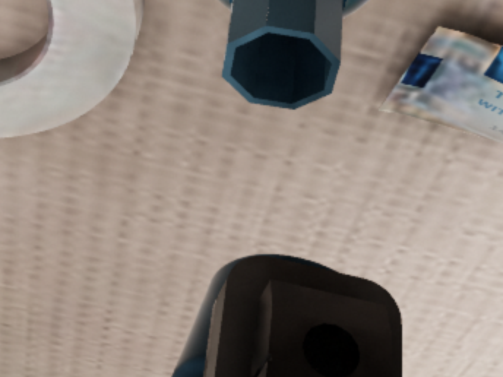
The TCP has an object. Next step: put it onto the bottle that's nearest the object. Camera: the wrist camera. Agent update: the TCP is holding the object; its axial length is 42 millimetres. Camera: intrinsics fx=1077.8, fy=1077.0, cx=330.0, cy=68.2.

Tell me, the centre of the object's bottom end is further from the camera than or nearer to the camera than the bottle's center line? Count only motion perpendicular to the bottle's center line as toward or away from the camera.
further
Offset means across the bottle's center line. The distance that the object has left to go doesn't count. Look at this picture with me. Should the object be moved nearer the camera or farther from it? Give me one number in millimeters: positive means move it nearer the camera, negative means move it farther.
+7.7 mm
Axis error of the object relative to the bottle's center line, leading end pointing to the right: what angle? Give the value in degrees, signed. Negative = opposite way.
12
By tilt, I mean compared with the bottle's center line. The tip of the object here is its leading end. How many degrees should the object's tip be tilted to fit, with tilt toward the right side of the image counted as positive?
-12°
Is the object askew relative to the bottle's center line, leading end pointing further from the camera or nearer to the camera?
further
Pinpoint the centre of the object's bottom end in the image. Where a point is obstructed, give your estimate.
(294, 306)
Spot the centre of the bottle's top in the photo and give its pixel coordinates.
(279, 69)
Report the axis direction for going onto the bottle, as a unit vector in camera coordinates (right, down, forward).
[0.04, -0.72, 0.69]
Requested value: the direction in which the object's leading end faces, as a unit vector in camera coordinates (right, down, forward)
[0.24, -0.65, 0.73]
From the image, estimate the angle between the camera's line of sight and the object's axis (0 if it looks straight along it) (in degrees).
56
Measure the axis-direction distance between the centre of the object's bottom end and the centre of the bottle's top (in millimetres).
37.2
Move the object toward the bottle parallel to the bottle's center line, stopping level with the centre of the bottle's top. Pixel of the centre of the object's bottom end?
(310, 105)
